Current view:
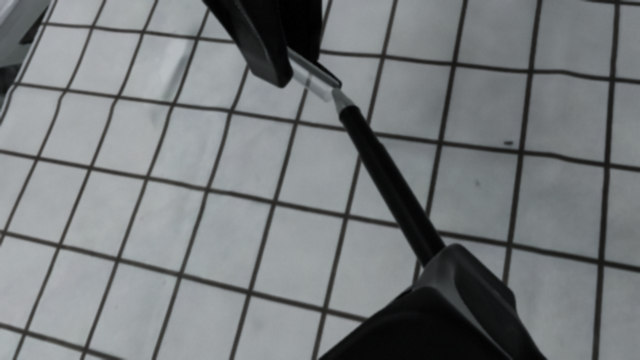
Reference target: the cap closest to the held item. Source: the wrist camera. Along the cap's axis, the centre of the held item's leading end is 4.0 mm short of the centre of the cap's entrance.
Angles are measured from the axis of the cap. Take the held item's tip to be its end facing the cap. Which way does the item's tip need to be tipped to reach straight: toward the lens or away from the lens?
Toward the lens, by 24°.
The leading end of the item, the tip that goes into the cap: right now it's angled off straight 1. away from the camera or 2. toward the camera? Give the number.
1
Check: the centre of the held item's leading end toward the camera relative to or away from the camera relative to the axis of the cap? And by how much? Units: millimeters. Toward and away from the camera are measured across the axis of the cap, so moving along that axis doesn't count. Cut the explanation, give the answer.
toward, 6.0 mm
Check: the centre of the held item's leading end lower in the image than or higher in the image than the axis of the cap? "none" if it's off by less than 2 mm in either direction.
none
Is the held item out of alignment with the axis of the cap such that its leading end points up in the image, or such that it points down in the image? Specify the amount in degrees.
up, 16°
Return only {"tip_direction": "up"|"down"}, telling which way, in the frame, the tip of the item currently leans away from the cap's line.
{"tip_direction": "up"}
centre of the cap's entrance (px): (331, 92)
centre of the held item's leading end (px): (335, 90)
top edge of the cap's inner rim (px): (338, 83)
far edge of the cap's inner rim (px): (335, 95)
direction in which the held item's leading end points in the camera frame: [-0.32, -0.69, 0.64]
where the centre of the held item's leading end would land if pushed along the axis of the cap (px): (328, 85)
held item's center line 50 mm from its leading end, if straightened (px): (438, 163)
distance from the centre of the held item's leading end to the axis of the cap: 6.1 mm
